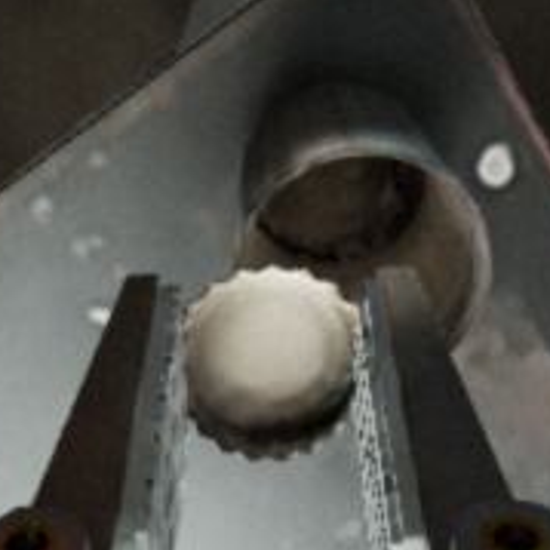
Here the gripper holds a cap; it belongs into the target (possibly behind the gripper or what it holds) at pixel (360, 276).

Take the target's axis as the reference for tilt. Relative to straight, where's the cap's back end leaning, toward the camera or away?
It's leaning toward the camera.

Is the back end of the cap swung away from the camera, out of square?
No

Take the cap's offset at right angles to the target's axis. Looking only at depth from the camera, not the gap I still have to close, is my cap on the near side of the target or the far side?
It's on the far side.

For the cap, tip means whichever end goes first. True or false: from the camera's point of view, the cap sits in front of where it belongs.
False

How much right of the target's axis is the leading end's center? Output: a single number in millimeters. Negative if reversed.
-14.4

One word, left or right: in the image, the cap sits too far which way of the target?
left

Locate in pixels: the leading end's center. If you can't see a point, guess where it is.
[270, 352]

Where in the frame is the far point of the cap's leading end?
[283, 432]

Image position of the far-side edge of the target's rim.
[374, 388]

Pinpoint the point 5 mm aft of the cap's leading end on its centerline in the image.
[270, 365]

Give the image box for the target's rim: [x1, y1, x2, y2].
[235, 153, 488, 388]

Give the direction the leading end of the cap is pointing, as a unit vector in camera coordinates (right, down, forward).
[0.06, -0.40, 0.92]

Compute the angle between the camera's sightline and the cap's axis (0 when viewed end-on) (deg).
20.6

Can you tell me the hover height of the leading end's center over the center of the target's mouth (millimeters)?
7.9

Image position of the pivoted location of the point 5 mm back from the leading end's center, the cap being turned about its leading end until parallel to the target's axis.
[271, 367]

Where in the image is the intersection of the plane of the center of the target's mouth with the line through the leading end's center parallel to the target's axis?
[269, 330]
